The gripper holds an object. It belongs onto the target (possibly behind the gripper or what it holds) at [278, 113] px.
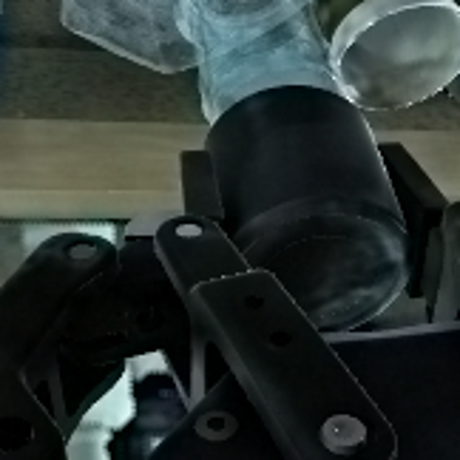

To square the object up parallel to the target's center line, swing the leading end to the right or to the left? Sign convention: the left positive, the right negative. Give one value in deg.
0
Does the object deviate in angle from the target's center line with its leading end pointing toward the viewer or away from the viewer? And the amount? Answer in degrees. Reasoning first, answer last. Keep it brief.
If it were straight, the object would be seen about 56° from end-on
It's seen about 38° from end-on
Its tail end leans 56 - 38 = 18° toward the viewer, so its leading end points away from the viewer
Answer: Away, 18 deg
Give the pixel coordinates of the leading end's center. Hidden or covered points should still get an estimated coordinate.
(287, 156)
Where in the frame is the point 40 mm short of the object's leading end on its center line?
(317, 272)
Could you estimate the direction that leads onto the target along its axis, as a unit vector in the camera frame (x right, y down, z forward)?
[-0.13, -0.76, 0.63]
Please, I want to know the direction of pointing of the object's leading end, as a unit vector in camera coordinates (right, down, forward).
[-0.03, -0.54, 0.84]
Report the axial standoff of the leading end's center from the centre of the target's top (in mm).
11.2 mm
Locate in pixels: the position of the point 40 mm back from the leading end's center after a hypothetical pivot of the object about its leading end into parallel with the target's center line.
(327, 303)
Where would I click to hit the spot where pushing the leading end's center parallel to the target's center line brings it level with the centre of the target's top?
(278, 121)
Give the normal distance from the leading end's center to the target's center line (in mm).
3.2 mm
